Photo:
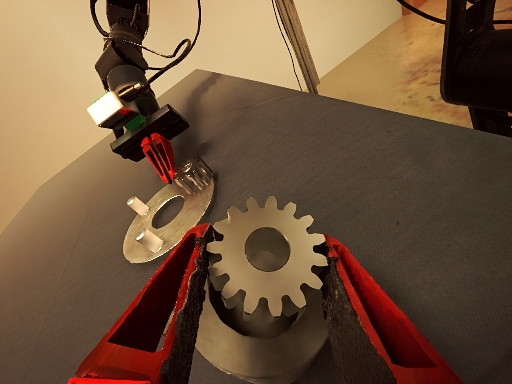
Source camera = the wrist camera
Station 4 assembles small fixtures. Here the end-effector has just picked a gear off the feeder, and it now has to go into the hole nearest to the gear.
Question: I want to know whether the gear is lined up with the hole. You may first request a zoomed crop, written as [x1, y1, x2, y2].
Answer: [130, 184, 330, 384]
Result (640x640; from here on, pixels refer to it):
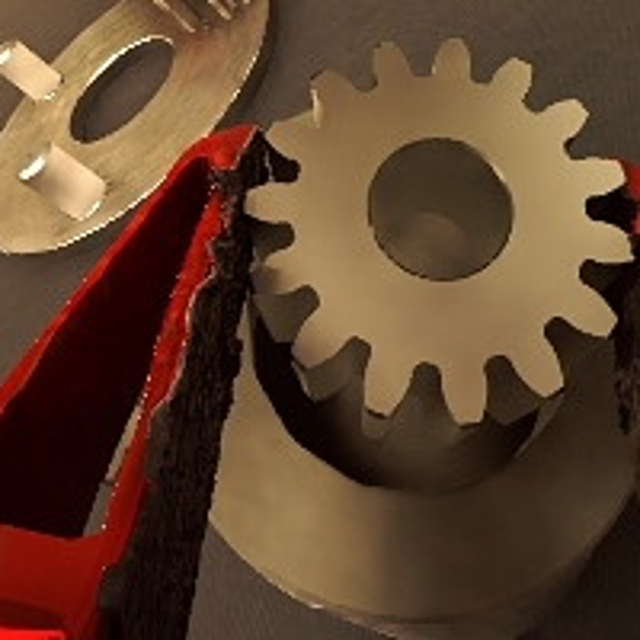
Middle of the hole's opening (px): (413, 303)
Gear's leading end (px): (423, 268)
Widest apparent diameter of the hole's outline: 341 px
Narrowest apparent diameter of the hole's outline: 322 px
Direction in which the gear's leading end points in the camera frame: [-0.05, 0.53, 0.84]
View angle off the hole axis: 19°
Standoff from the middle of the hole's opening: 1.19 cm
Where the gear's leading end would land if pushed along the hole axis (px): (413, 298)
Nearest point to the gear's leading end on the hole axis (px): (422, 273)
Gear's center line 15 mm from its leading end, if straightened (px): (437, 222)
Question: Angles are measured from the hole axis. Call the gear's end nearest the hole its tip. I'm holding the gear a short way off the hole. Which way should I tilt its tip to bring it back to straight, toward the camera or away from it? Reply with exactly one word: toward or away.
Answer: toward
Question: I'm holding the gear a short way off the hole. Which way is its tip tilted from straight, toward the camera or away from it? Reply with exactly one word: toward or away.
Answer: away
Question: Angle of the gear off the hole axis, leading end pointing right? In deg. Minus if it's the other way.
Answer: 0
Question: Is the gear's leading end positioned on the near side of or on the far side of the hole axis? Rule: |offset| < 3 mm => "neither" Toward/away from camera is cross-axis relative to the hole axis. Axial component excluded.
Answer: neither
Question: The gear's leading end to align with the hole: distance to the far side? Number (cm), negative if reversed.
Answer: -0.07
